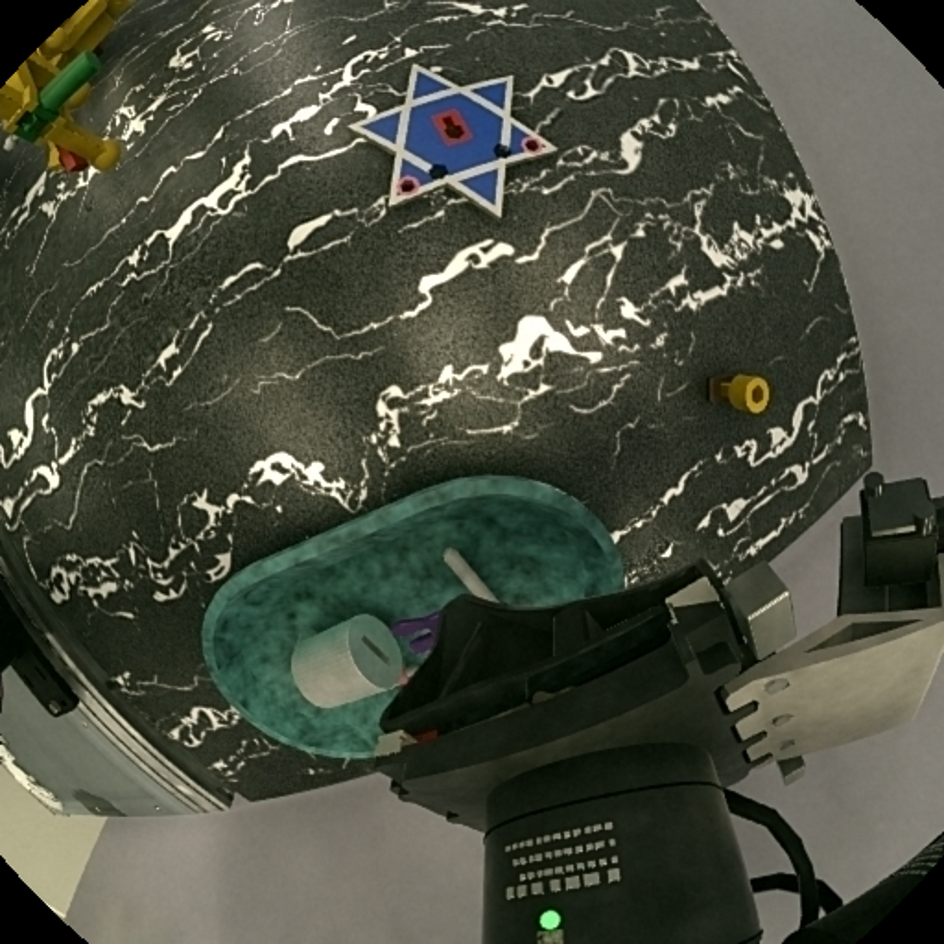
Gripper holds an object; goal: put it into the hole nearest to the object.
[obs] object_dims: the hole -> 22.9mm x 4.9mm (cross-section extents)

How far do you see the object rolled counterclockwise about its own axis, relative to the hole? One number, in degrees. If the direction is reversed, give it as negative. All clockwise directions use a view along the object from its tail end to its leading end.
3
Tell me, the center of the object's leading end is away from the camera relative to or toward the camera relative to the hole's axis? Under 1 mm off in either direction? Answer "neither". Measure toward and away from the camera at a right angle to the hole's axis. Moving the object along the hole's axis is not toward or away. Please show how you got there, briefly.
Leading end at (403, 640), hole at (376, 651)
Gap along the axis ≈ 22.6 mm
Pushed straight in, it lands at (369, 654)
Its miss has a component of 7.8 px toward the camera
Scale that way ≈ 1.16 px/mm
Offset = 7.8 / 1.16 = 6.7 mm
Answer: toward
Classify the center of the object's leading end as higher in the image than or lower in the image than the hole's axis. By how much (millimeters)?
lower, 0.3 mm
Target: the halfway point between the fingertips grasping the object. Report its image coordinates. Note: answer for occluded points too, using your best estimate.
(482, 603)
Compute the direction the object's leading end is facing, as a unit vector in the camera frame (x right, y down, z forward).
[-0.85, 0.49, 0.21]
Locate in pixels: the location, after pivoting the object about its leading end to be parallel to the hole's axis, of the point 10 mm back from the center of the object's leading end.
(419, 633)
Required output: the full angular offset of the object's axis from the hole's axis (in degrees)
2°
